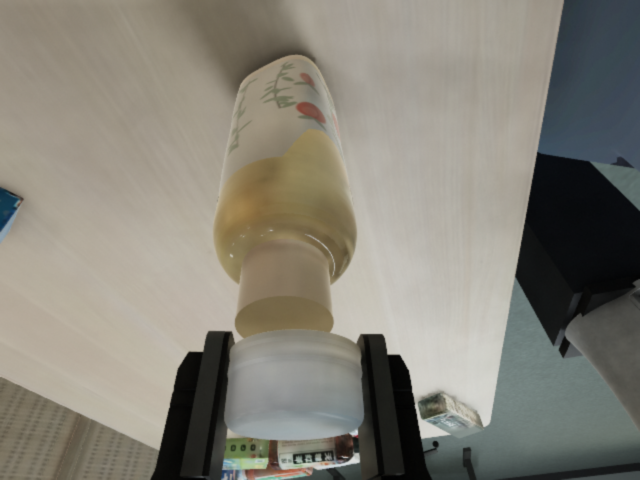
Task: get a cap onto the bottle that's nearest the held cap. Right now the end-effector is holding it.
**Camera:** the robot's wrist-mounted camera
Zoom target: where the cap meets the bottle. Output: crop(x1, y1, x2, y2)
crop(180, 200, 420, 440)
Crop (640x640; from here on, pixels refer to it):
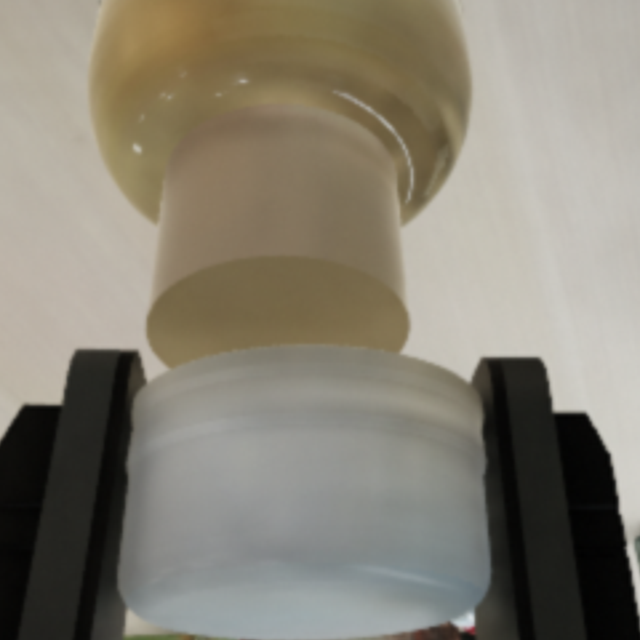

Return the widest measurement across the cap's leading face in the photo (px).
351

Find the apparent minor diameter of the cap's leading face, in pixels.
125

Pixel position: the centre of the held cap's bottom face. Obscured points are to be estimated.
(308, 414)

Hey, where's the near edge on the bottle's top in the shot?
(278, 254)

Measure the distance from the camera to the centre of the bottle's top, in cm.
13.5 cm

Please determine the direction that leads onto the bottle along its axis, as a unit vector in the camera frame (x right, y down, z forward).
[-0.05, -0.71, 0.70]

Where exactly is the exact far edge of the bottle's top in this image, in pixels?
(280, 399)

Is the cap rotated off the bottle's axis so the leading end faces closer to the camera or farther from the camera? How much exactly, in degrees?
7.6° closer

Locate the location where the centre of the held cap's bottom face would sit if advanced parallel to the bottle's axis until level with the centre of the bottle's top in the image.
(307, 304)

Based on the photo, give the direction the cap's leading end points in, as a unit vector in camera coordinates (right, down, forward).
[-0.03, -0.80, 0.60]

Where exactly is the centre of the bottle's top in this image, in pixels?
(279, 333)

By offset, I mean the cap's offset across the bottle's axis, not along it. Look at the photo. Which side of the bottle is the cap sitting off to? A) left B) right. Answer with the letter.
B

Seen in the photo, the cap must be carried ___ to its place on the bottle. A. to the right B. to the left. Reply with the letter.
B

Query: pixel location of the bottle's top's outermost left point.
(144, 335)

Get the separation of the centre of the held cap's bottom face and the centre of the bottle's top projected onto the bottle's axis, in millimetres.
15.3

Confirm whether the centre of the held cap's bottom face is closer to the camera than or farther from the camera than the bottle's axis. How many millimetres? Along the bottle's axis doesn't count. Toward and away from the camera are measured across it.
7.0 mm closer

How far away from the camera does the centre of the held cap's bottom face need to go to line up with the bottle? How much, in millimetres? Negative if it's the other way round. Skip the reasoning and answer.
7.0

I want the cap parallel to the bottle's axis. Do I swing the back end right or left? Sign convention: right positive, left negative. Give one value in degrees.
1.1
